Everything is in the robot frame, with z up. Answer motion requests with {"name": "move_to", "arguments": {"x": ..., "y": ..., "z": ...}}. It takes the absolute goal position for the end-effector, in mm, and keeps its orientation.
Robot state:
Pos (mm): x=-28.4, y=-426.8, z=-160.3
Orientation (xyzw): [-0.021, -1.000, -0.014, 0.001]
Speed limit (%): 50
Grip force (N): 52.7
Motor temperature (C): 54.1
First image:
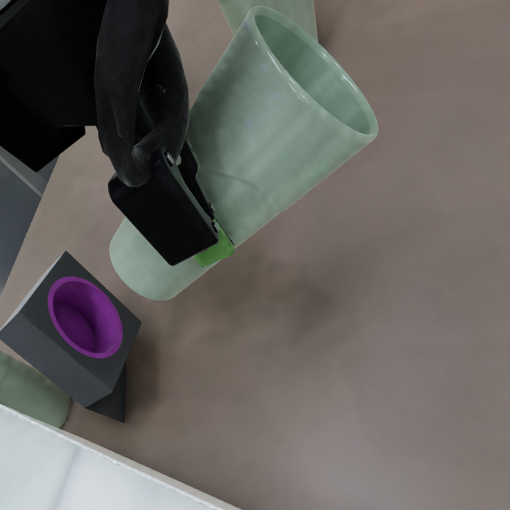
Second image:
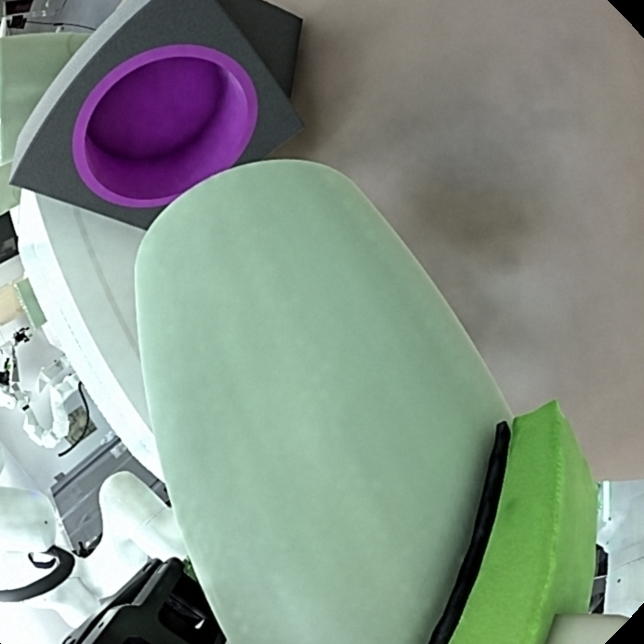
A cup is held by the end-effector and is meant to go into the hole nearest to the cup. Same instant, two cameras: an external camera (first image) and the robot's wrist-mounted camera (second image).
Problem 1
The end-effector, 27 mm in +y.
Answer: {"name": "move_to", "arguments": {"x": -28.4, "y": -399.8, "z": -160.3}}
